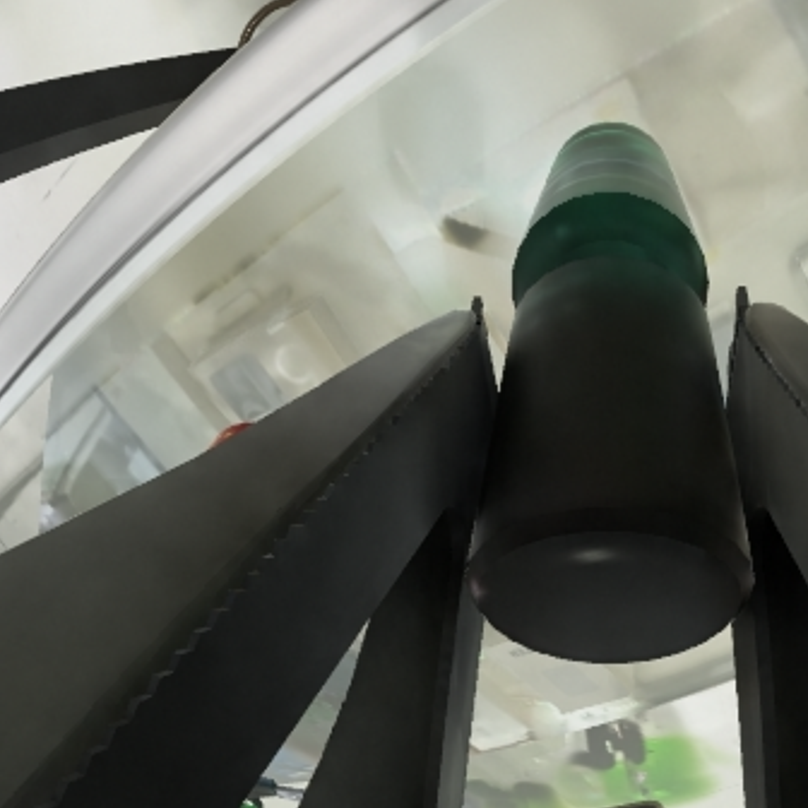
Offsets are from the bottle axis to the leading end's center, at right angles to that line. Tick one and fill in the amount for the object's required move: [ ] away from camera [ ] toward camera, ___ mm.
Away from camera, 4.9 mm
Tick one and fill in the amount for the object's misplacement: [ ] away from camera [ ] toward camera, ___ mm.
Toward camera, 4.9 mm
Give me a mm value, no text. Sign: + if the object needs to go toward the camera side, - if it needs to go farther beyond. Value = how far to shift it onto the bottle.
-4.9
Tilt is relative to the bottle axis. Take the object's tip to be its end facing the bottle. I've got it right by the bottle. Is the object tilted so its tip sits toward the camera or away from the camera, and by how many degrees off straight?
Tip toward the camera, 11°
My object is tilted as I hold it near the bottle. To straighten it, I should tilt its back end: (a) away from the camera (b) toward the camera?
b
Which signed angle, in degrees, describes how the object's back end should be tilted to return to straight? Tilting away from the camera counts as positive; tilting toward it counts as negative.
-11°
